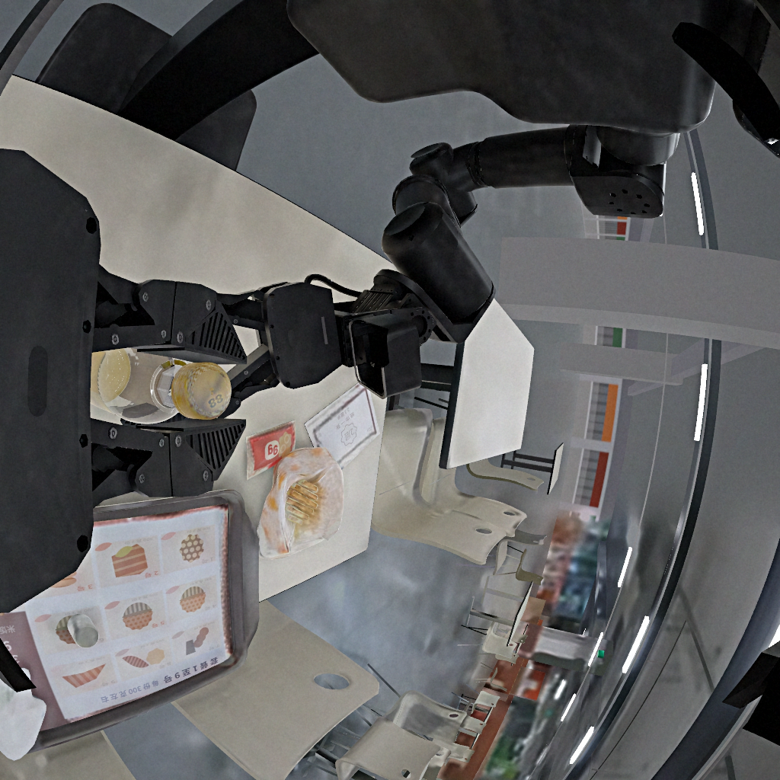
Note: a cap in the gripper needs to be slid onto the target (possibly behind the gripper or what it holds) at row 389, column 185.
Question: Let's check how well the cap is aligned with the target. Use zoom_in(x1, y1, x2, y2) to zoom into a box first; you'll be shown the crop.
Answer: zoom_in(140, 350, 240, 450)
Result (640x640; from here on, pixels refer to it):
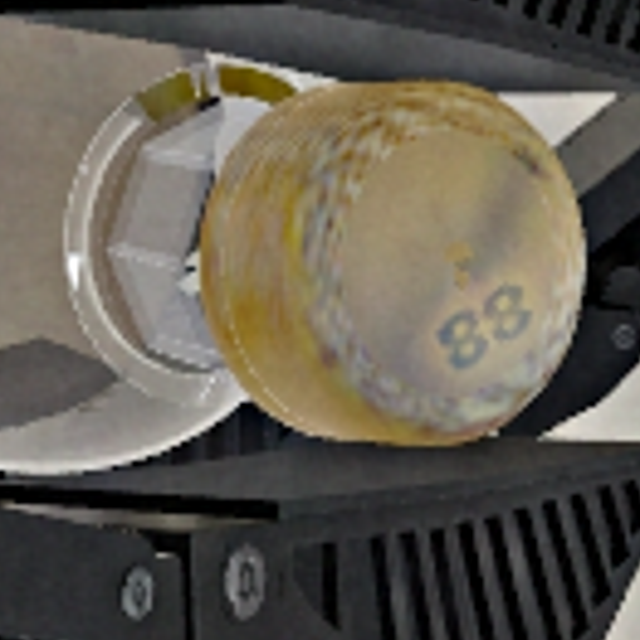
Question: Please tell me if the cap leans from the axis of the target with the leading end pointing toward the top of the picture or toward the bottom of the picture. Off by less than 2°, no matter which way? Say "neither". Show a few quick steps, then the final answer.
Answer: Leading end at (345, 260)
10 mm back along its center line: (407, 262)
If it were straight, that would be at (404, 272)
The difference has a component of 10.3 px toward the top of the picture
At about 11.96 px/mm, that's 10.3 / 11.96 = 0.9 mm
Its tail end leans asin(0.9 / 10) = 5° that way, so its leading end points toward the bottom of the picture
So: Down
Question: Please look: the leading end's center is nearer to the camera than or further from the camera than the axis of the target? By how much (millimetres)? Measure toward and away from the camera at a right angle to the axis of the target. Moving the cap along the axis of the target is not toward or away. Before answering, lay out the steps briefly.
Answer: Leading end at (345, 260), target at (293, 254)
Gap along the axis ≈ 5.4 mm
Pushed straight on, it lands at (315, 254)
Its miss has a component of 22.0 px further from the camera
Scale that way ≈ 9.48 px/mm
Offset = 22.0 / 9.48 = 2.3 mm
So: 2.3 mm further
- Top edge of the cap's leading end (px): (371, 86)
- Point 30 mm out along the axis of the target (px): (476, 291)
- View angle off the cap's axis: 32°
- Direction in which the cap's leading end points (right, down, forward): [-0.88, -0.01, 0.48]
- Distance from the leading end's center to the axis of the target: 2.4 mm
